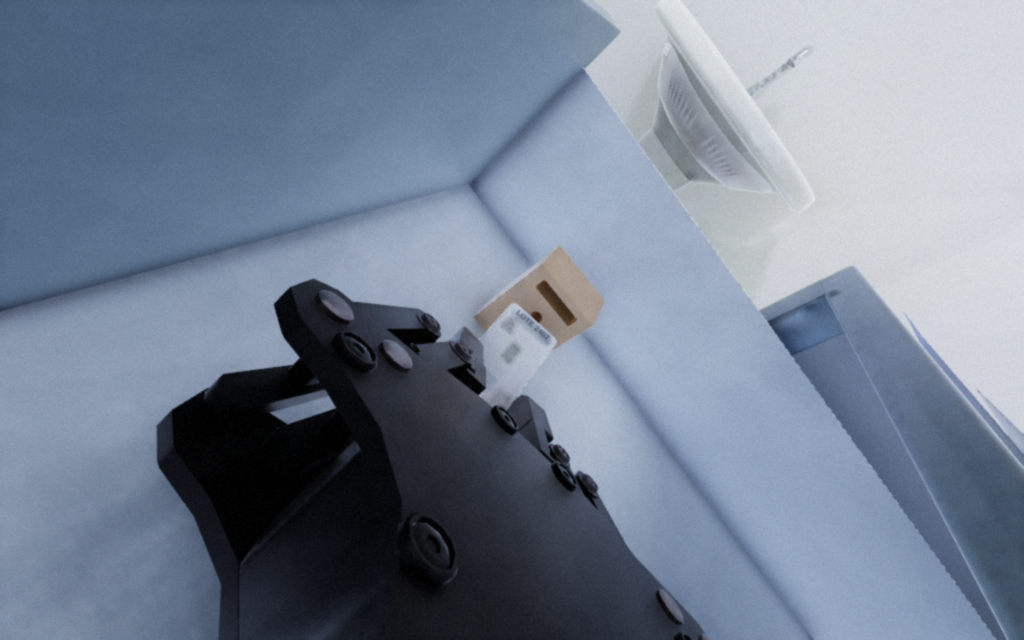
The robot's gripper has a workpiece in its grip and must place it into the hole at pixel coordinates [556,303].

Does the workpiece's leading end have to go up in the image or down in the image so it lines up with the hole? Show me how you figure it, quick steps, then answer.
Leading end at [533, 323], hole at [556, 303]
Gap along the axis ≈ 28.1 mm
Pushed straight in, it lands at [556, 291]
Its miss has a component of 12.2 px up in the image
Scale that way ≈ 2.33 px/mm
Offset = 12.2 / 2.33 = 5.2 mm
So: down

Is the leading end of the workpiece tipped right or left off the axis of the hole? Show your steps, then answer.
Leading end at [533, 323]
20 mm back along its center line: [500, 364]
If it were straight, that would be at [512, 352]
The difference has a component of 14.3 px left
At about 3.11 px/mm, that's 14.3 / 3.11 = 4.6 mm
Its rear end leans asin(4.6 / 20) = 13° that way, so its leading end points right
So: right

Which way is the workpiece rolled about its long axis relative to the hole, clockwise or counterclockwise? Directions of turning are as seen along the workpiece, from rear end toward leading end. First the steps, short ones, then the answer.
Across its leading end, its midline runs from [511, 303] to [555, 342]
Matched to the hole, that would run from [514, 301] to [553, 344]
So it's rolled about 10° counterclockwise
So: counterclockwise

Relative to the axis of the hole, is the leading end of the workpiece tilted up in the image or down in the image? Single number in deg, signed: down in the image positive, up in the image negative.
-18

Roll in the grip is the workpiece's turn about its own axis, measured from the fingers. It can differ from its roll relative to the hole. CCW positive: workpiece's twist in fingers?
+11°

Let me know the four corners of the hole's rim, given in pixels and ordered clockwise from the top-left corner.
[535, 286], [544, 279], [577, 320], [567, 326]

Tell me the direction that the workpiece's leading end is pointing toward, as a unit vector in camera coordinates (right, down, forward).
[0.55, -0.64, 0.55]

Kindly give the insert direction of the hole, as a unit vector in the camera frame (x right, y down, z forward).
[0.36, -0.43, 0.83]

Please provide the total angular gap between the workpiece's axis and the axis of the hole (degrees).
23 degrees
